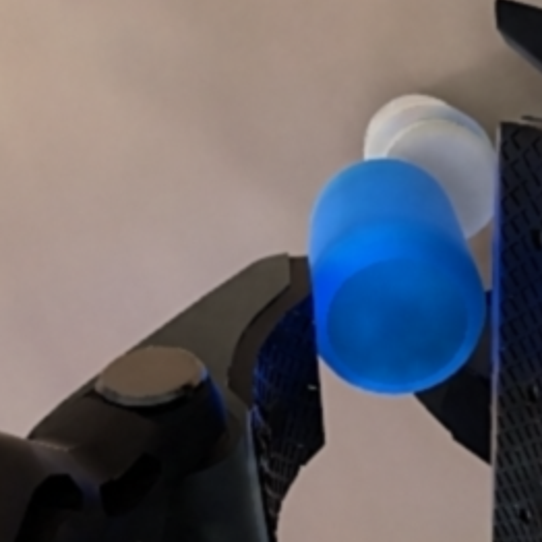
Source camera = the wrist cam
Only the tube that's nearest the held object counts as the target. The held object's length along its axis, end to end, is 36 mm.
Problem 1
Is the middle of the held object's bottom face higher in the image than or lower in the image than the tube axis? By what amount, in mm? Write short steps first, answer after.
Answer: Leading end at (382, 227), tube at (442, 186)
Gap along the axis ≈ 5.1 mm
Pushed straight on, it lands at (381, 221)
Its miss has a component of 34.9 px down in the image
Scale that way ≈ 5.58 px/mm
Offset = 34.9 / 5.58 = 6.3 mm
Answer: lower, 6.3 mm
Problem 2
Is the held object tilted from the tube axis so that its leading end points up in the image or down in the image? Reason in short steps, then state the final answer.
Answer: Leading end at (382, 227)
30 mm back along its center line: (394, 303)
If it were straight, that would be at (390, 276)
The difference has a component of 27.8 px down in the image
At about 7.14 px/mm, that's 27.8 / 7.14 = 3.9 mm
Its rear end leans asin(3.9 / 30) = 7° that way, so its leading end points up in the image
Answer: up
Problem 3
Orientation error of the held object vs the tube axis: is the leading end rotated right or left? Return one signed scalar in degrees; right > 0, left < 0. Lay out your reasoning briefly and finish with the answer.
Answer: Leading end at (382, 227)
30 mm back along its center line: (394, 303)
If it were straight, that would be at (390, 276)
The difference has a component of 4.0 px right
At about 7.47 px/mm, that's 4.0 / 7.47 = 0.5 mm
Its rear end leans asin(0.5 / 30) = 1° that way, so its leading end points left
Answer: -1
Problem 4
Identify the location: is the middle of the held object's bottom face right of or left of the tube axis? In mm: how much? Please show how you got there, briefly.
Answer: Leading end at (382, 227), tube at (442, 186)
Gap along the axis ≈ 5.1 mm
Pushed straight on, it lands at (381, 221)
Its miss has a component of 60.1 px left
Scale that way ≈ 5.67 px/mm
Offset = 60.1 / 5.67 = 10.6 mm
Answer: left, 10.6 mm
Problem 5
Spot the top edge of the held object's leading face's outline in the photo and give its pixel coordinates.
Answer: (383, 157)
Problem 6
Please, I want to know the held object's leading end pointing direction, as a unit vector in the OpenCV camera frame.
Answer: [-0.05, -0.32, 0.95]
